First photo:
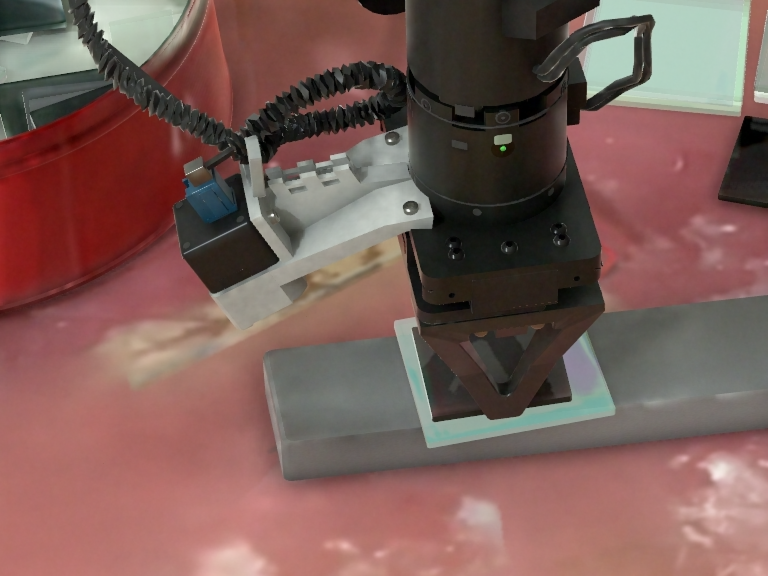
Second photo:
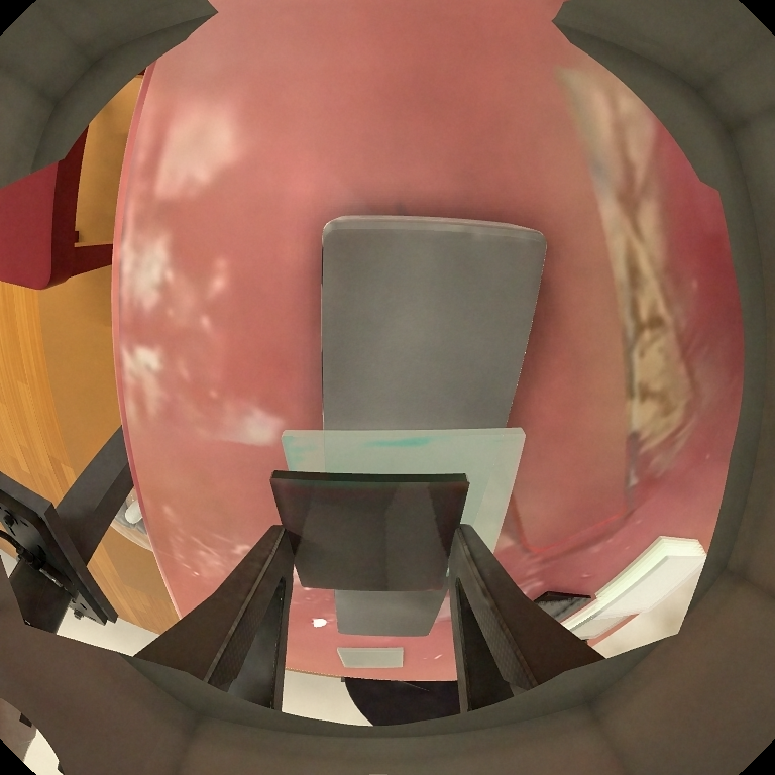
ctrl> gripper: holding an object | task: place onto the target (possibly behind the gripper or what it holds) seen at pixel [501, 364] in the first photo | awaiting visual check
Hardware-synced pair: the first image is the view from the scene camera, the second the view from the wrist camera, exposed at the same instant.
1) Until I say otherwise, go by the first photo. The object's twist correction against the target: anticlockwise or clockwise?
The twist correction is anticlockwise.

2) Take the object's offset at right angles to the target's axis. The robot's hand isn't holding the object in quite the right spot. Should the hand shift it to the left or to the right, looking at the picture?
It should shift it to the right.

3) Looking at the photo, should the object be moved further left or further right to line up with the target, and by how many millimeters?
Further right, 3 mm

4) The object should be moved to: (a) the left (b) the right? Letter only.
b

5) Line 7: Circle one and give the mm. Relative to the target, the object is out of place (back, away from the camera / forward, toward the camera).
Forward, toward the camera, 12 mm

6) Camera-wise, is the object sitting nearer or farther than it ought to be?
nearer

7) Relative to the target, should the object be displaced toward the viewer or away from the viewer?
Away from the viewer
